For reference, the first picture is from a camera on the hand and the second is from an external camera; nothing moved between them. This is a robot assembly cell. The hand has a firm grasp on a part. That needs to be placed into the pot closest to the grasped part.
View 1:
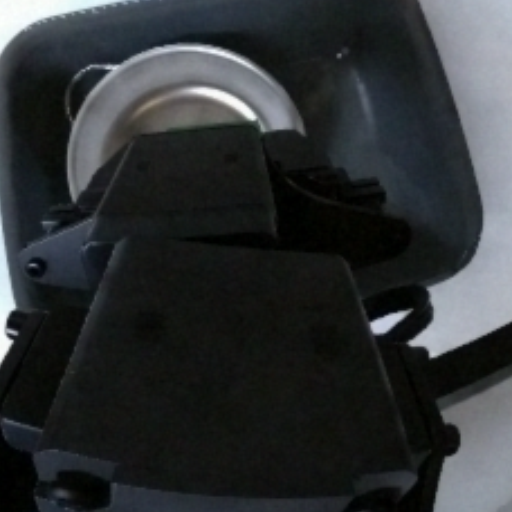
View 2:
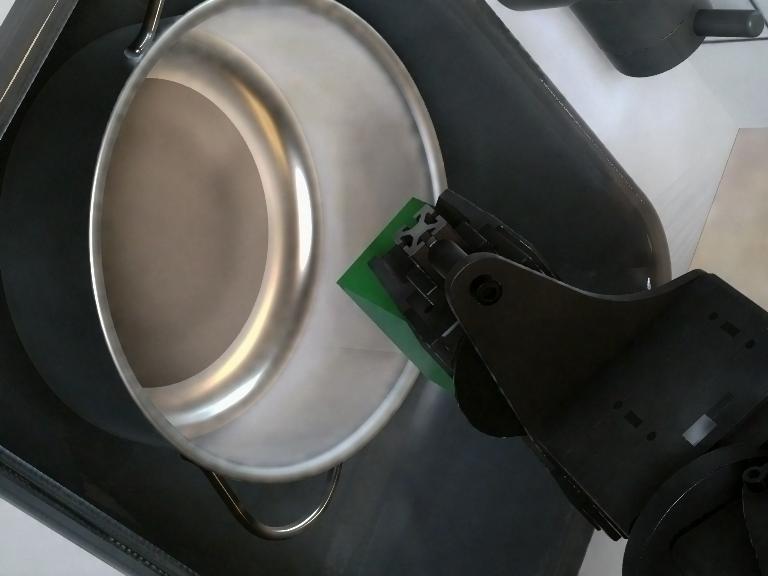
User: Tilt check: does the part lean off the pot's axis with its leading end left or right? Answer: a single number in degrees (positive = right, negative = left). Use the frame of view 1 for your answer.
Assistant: +3
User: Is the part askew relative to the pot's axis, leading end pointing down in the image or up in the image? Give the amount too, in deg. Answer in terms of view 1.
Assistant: 21° up
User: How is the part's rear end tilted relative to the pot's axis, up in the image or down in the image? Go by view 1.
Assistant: down
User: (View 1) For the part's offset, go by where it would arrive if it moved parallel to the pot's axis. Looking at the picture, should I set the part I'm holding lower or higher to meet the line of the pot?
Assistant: higher
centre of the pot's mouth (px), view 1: [186, 158]
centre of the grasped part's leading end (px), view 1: [216, 155]
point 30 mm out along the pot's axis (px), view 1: [183, 148]
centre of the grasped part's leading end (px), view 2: [420, 289]
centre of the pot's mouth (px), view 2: [290, 235]
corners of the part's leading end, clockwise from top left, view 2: [412, 196], [499, 295], [427, 378], [336, 282]
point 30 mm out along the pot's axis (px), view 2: [380, 236]
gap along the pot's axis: 36.4 mm
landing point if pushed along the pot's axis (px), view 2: [310, 284]
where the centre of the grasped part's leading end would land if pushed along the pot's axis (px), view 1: [214, 166]
